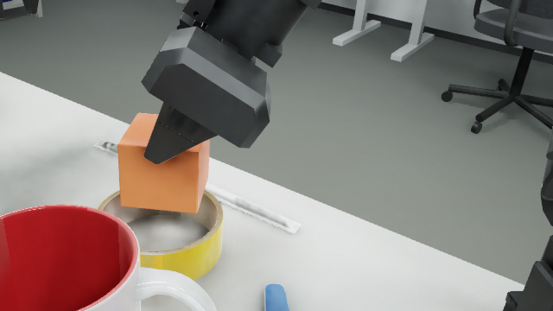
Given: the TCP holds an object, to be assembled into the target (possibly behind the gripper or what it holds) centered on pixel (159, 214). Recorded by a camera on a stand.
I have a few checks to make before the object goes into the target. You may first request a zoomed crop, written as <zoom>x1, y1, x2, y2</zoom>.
<zoom>50, 71, 290, 311</zoom>
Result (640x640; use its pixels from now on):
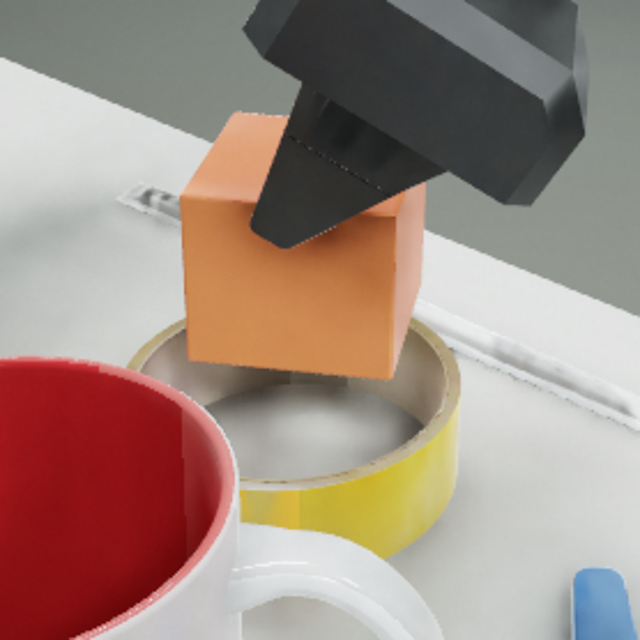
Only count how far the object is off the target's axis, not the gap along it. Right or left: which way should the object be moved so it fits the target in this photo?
left
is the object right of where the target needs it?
yes
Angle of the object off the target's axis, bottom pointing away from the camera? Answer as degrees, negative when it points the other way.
-1
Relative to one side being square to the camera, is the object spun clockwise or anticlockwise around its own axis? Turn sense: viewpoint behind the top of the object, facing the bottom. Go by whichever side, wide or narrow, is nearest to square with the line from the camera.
clockwise
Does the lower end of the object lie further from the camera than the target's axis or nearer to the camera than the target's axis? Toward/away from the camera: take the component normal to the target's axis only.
further
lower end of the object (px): (311, 320)
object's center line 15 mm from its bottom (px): (310, 272)
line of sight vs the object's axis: 58 deg
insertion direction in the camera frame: [-0.09, 0.87, 0.48]
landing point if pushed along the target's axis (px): (311, 351)
